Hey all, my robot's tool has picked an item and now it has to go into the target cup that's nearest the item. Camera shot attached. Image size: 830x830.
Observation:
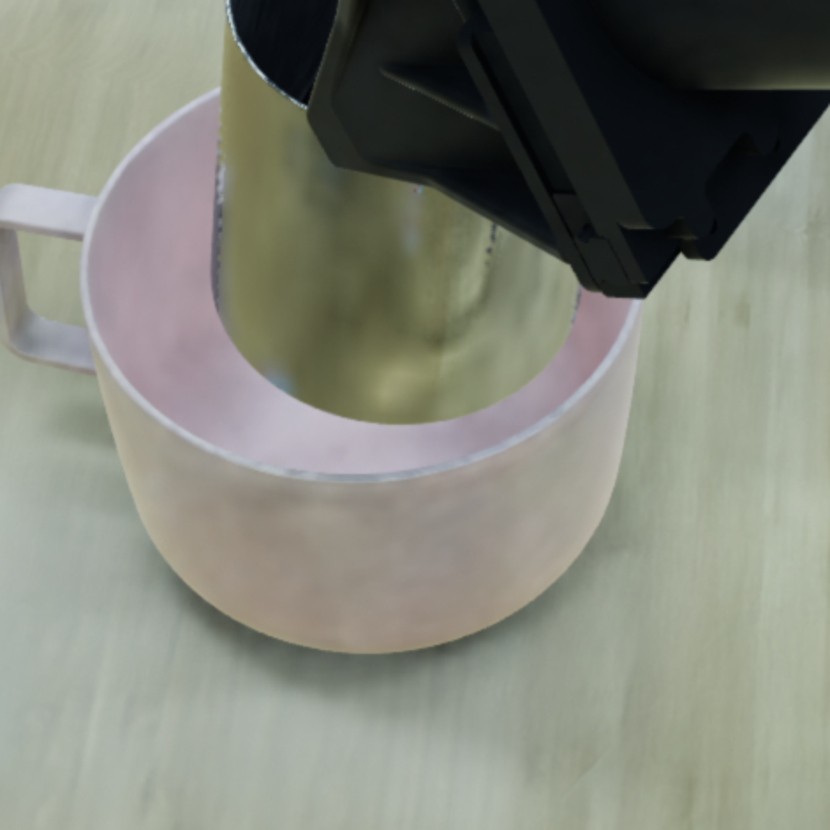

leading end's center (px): (397, 278)
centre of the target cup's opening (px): (366, 253)
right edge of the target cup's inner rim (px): (640, 239)
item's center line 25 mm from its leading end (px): (401, 202)
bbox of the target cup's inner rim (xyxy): [87, 59, 636, 472]
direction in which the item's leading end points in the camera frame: [-0.11, 0.60, 0.79]
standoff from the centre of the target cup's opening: 3.05 cm
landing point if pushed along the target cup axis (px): (401, 371)
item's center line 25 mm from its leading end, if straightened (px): (393, 197)
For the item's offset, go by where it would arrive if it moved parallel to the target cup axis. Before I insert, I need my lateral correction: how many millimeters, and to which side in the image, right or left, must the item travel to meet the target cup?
6.3 mm, left
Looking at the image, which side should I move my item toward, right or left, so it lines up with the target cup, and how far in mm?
Left, 6.3 mm
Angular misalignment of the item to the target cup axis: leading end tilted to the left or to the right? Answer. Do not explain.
left
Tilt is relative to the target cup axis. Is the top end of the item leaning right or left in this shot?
Right.
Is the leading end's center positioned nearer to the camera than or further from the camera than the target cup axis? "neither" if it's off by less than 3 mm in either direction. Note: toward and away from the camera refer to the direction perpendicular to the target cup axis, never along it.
nearer
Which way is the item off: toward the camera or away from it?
Toward the camera, 34.0 mm.
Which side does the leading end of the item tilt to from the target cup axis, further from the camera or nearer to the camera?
further
